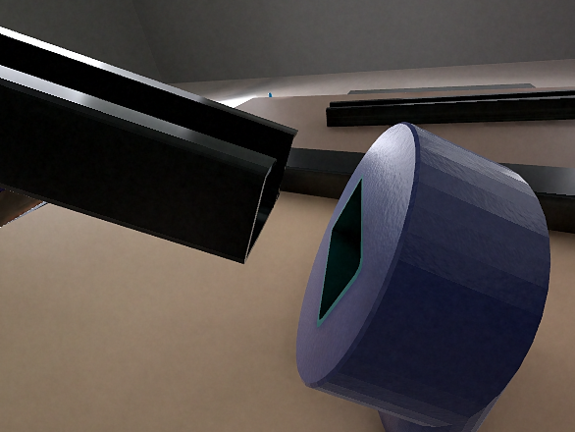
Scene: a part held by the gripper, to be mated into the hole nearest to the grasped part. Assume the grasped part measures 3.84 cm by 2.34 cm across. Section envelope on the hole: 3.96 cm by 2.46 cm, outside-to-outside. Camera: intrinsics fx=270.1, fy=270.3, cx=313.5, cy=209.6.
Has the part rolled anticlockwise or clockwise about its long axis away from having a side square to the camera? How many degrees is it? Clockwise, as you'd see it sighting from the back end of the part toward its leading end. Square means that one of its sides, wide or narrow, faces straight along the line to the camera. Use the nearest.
26.3 deg clockwise

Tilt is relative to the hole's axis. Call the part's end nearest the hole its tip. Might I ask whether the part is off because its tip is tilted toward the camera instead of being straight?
Yes

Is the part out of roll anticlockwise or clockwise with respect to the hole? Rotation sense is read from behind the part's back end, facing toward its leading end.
anticlockwise

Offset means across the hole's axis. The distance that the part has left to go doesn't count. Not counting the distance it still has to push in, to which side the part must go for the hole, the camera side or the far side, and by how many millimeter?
To the far side, 7.7 mm.

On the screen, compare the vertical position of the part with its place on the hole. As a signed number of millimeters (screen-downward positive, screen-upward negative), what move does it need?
+7.0 mm

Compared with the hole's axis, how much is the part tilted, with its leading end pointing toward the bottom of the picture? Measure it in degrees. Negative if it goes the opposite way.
-3.8

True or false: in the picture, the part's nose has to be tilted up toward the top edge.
False
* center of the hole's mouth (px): [342, 242]
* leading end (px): [275, 188]
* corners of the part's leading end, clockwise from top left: [298, 129], [279, 195], [242, 269], [265, 173]
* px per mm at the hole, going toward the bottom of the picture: 3.4
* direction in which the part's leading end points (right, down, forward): [0.95, 0.31, 0.06]
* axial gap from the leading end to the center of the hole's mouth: 23.7 mm
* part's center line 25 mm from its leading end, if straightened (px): [181, 150]
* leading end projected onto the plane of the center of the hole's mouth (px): [357, 221]
